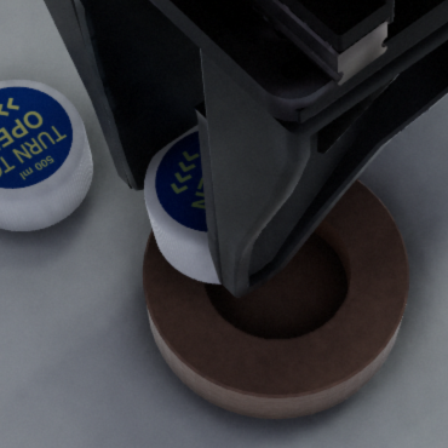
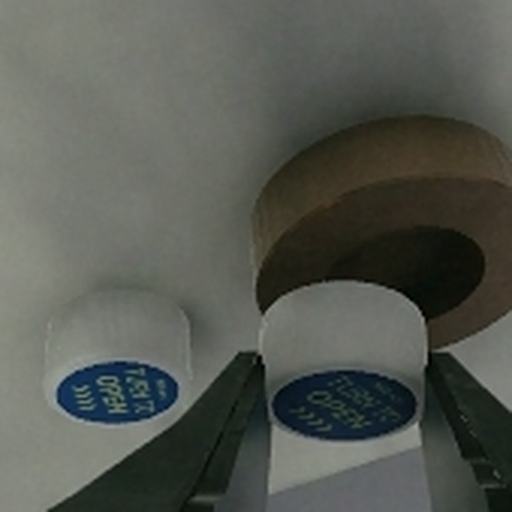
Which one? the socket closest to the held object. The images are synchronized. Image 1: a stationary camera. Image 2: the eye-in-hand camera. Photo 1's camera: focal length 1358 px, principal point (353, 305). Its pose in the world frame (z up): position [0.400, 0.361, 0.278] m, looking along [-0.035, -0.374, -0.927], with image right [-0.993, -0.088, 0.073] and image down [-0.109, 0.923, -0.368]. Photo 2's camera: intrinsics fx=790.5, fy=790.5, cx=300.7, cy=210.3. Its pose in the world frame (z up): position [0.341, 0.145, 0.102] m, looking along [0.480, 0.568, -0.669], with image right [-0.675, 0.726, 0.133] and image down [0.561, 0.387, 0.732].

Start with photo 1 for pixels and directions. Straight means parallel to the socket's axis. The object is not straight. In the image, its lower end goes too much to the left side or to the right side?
right

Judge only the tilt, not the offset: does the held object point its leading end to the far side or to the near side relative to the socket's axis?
near side

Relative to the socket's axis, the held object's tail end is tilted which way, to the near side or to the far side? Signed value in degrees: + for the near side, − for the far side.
-7

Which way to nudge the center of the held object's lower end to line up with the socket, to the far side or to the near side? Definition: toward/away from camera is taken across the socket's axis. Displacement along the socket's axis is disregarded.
near side

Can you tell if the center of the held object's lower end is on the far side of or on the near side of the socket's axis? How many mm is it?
8.1 mm to the far side
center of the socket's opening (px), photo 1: (277, 269)
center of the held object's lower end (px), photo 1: (226, 220)
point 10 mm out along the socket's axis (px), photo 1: (278, 250)
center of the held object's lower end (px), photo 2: (342, 329)
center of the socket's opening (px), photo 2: (404, 281)
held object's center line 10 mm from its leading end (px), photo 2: (343, 377)
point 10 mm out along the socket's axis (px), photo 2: (416, 325)
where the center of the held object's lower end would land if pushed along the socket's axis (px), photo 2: (336, 300)
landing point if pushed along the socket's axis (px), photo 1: (227, 234)
